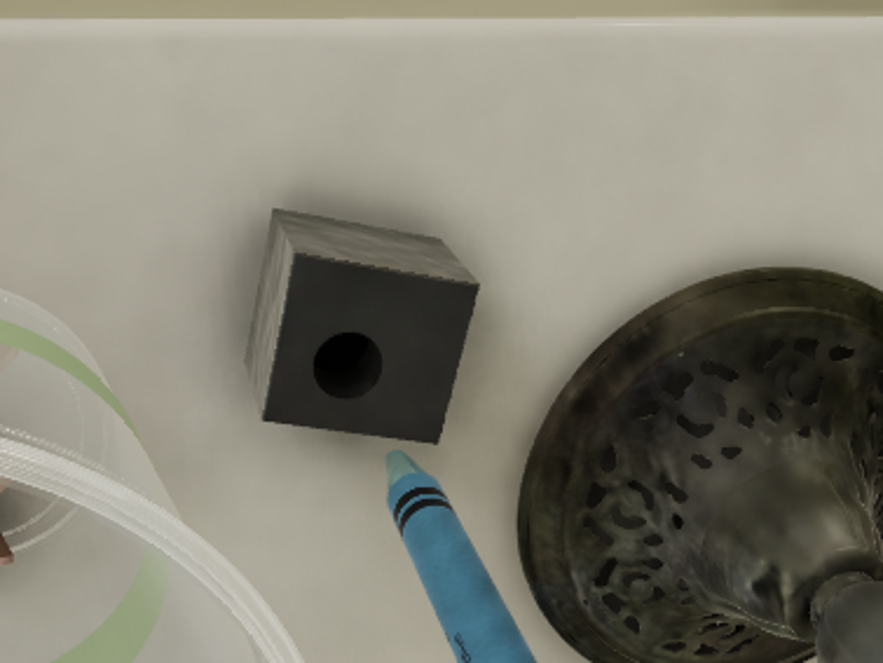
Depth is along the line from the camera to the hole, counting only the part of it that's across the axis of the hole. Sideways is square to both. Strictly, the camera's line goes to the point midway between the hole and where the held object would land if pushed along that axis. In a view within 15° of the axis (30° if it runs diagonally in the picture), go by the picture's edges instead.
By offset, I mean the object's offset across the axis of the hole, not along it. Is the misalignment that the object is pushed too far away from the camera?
Yes
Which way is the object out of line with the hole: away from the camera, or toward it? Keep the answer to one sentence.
It is out of line away from the camera.
